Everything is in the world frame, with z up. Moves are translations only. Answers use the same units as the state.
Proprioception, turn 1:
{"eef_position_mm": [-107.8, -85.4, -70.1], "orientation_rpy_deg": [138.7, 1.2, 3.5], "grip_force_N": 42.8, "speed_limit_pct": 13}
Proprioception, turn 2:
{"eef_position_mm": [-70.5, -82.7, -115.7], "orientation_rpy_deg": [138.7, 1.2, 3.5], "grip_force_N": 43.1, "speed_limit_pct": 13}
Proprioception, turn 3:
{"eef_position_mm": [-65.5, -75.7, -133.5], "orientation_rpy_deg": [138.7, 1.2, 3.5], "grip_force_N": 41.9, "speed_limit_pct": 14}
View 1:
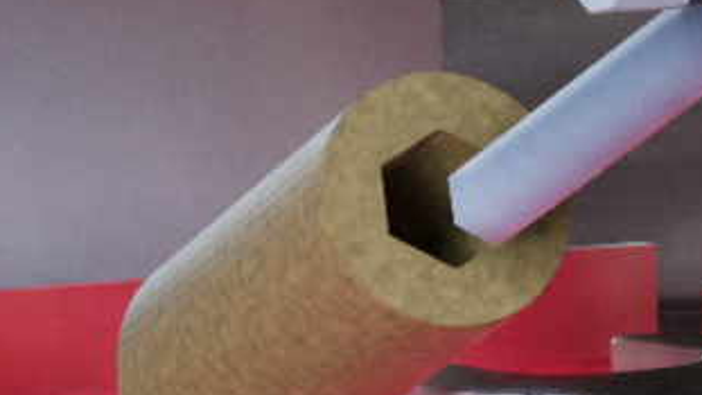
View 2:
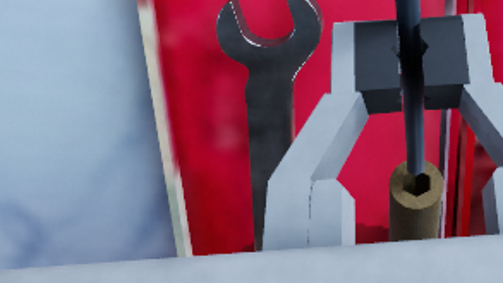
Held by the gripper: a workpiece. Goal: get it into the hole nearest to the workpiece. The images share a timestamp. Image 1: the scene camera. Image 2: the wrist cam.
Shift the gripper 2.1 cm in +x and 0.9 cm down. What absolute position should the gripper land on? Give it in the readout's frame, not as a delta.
[-44.5, -75.7, -142.5]
